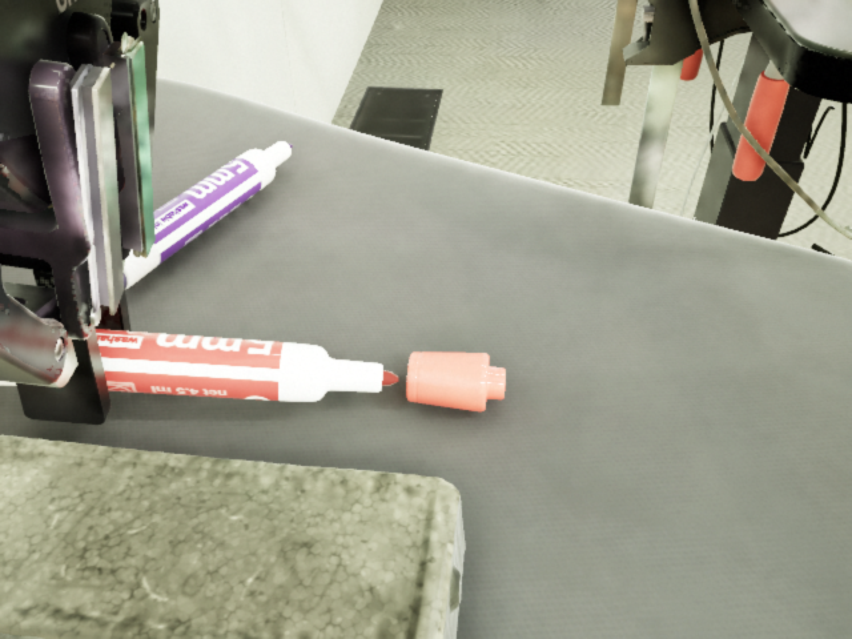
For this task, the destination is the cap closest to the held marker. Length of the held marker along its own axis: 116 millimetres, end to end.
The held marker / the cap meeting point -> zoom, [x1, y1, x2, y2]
[300, 310, 440, 450]
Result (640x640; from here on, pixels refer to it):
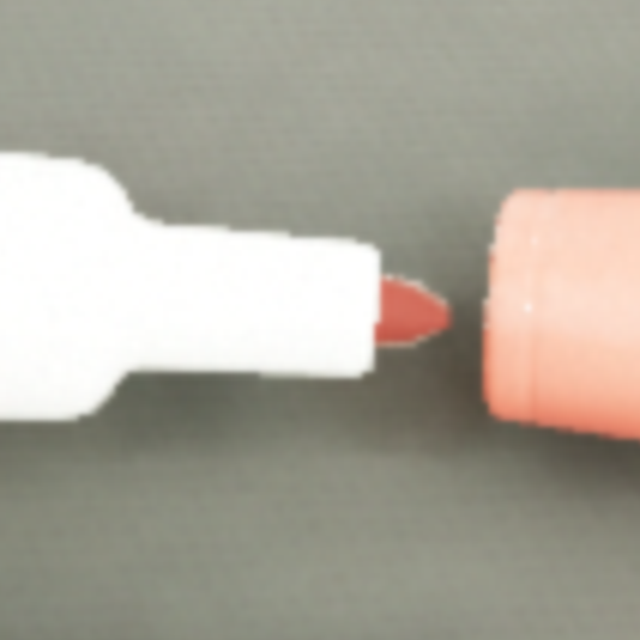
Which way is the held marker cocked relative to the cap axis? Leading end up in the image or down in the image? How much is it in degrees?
up, 1 deg
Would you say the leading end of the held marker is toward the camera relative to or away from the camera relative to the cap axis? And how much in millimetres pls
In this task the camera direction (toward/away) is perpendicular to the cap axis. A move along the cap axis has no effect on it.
Unclear from this view: probably between 9 mm toward and 8 mm away. A closer look or another angle would help.
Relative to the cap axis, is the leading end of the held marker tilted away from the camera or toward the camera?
away
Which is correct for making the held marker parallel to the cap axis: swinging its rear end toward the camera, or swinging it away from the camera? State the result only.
away
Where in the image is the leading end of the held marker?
(447, 315)
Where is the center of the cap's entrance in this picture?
(499, 303)
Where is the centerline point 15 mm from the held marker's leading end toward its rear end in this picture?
(223, 301)
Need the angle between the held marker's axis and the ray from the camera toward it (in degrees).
85 deg
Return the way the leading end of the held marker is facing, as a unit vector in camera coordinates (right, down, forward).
[0.99, 0.07, 0.12]
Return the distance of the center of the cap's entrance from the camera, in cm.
22.5 cm
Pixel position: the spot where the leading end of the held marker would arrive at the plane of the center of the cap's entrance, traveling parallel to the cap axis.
(487, 318)
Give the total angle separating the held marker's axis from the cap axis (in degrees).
12 deg
